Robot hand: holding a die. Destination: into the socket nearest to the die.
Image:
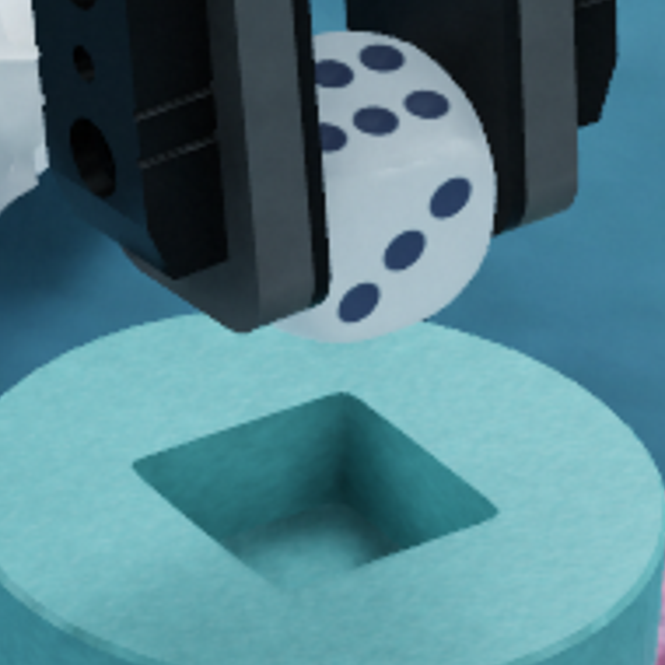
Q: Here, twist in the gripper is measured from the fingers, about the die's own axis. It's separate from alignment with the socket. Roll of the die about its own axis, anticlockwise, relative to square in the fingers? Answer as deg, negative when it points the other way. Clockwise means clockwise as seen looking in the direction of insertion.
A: -2

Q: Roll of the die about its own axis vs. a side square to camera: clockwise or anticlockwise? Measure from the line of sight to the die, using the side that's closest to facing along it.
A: Anticlockwise

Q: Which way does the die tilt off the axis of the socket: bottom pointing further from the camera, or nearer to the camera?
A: Further

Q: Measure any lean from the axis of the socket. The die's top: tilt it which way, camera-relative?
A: Away from the camera.
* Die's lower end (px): (338, 274)
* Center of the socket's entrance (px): (314, 488)
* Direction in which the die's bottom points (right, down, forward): [-0.07, 0.73, 0.68]
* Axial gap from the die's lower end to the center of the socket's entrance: 20.2 mm
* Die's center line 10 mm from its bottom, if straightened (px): (344, 165)
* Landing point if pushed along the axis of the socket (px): (325, 489)
